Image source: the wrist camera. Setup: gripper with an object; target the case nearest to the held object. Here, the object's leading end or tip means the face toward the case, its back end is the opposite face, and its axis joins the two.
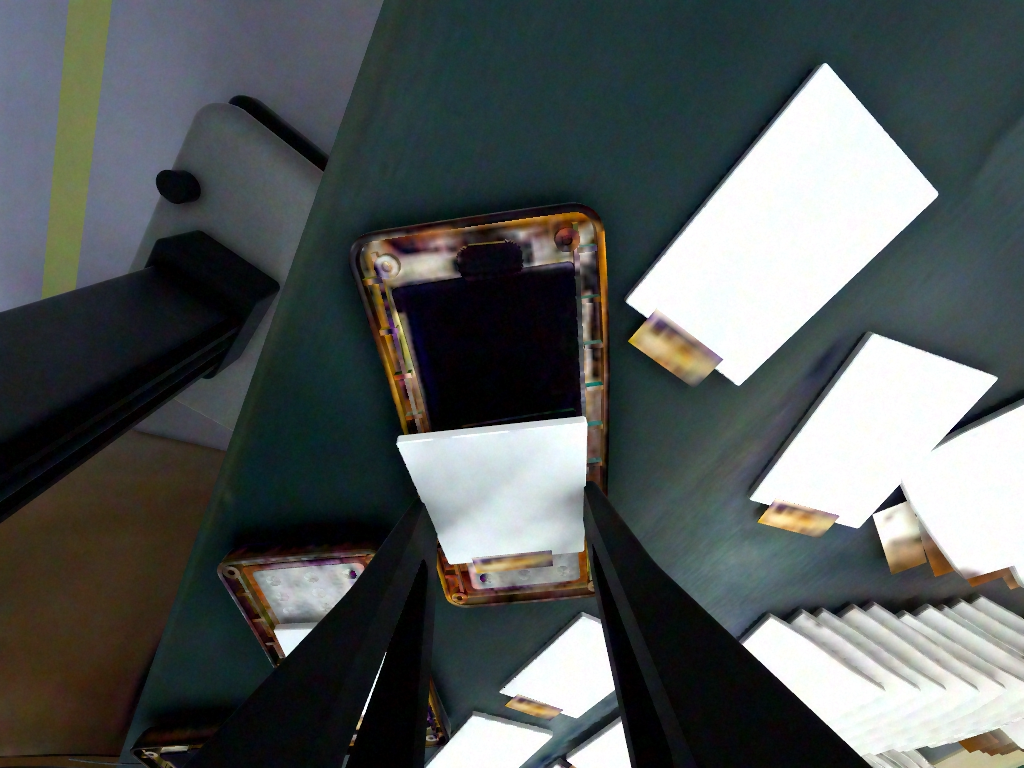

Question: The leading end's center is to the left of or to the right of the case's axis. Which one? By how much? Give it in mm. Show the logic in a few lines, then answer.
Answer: Leading end at x=505, y=498, case at x=508, y=456
Gap along the axis ≈ 8.7 mm
Pushed straight on, it lands at x=505, y=477
Its miss has a component of 4.2 px to the left
Scale that way ≈ 3.62 px/mm
Offset = 4.2 / 3.62 = 1.2 mm
Answer: Left, 1.2 mm

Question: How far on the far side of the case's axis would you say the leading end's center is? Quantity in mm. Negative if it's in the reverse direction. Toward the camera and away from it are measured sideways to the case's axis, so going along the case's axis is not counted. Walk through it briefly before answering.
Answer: Leading end at x=505, y=498, case at x=508, y=456
Gap along the axis ≈ 8.7 mm
Pushed straight on, it lands at x=505, y=477
Its miss has a component of 20.7 px further from the camera
Scale that way ≈ 2.89 px/mm
Offset = 20.7 / 2.89 = 7.2 mm
Answer: 7.2

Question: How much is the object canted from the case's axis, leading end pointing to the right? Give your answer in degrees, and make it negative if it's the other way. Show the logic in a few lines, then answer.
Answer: Leading end at x=505, y=498
10 mm back along its center line: x=507, y=534
If it were straight, that would be at x=505, y=527
The difference has a component of 1.0 px to the right
At about 4.1 px/mm, that's 1.0 / 4.1 = 0.2 mm
Its back end leans asin(0.2 / 10) = 1° that way, so its leading end points to the left
Answer: -1

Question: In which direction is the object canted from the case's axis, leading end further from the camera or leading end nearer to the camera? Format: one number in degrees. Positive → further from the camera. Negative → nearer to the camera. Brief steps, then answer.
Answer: If it were straight, the object would be seen about 42° from end-on
It's seen about 57° from end-on
Its back end leans 57 - 42 = 15° further from the camera, so its leading end points nearer to the camera
Answer: -15

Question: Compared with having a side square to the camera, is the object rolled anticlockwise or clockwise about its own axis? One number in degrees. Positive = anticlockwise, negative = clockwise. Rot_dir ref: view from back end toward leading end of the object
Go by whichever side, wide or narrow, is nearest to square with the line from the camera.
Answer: 5
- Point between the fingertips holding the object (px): x=506, y=502
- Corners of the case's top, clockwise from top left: x=338, y=233, x=607, y=197, x=614, y=594, x=448, y=611
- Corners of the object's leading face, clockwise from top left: x=396, y=434, x=585, y=414, x=582, y=544, x=449, y=557
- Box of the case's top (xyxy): [338, 197, 614, 611]
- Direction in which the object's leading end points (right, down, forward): [-0.05, -0.67, 0.74]
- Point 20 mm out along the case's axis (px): x=510, y=509
